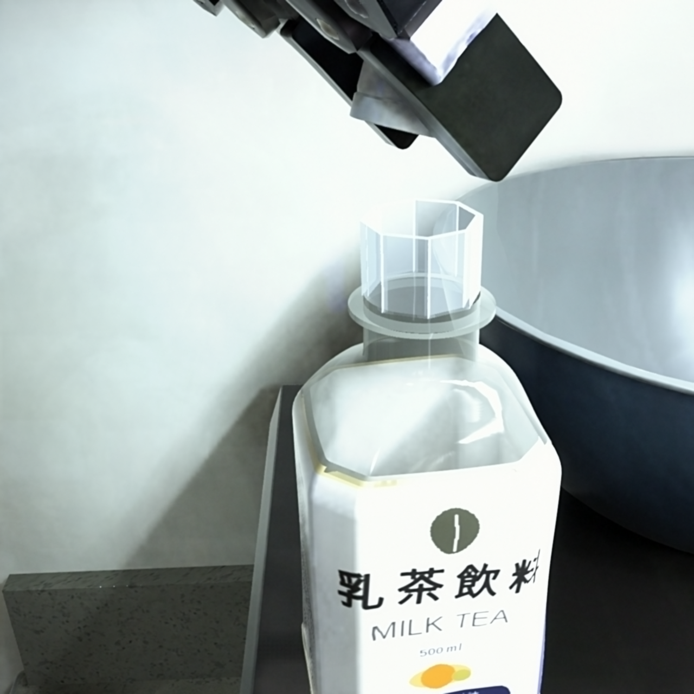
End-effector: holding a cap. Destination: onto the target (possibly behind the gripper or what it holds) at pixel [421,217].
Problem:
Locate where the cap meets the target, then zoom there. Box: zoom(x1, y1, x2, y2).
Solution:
zoom(330, 70, 540, 280)
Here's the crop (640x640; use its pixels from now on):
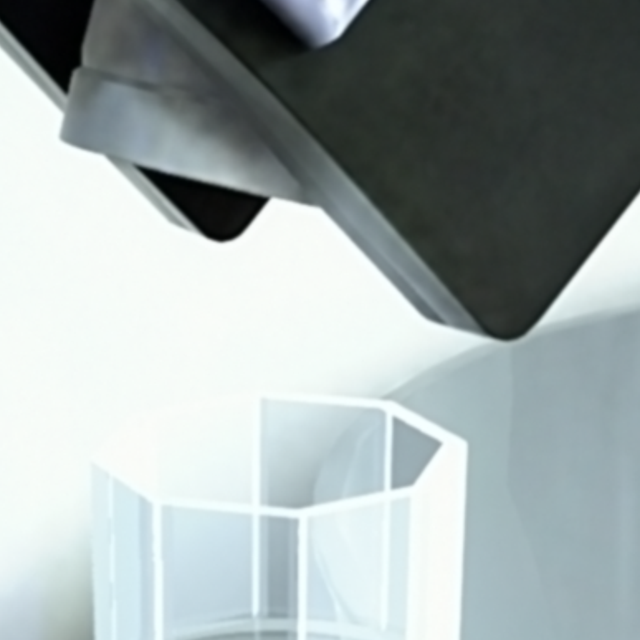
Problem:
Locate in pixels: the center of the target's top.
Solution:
(279, 449)
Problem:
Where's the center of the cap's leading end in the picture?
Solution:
(286, 192)
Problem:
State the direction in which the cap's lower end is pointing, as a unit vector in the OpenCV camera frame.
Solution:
[-0.21, 0.93, 0.29]
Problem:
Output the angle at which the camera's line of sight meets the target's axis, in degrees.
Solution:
71 degrees
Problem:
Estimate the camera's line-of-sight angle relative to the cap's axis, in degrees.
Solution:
87 degrees
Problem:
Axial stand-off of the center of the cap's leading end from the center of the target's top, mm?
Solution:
18.2 mm
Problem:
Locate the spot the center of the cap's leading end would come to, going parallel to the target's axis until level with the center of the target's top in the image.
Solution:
(282, 450)
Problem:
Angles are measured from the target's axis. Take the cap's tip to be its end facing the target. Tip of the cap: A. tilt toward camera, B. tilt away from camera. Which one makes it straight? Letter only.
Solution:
B
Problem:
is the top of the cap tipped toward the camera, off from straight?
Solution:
no
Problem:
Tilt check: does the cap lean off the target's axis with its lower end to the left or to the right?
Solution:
left
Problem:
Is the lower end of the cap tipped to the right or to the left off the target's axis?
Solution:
left
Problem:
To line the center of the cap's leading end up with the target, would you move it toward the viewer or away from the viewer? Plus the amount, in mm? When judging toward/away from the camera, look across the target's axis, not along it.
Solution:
away, 0.2 mm
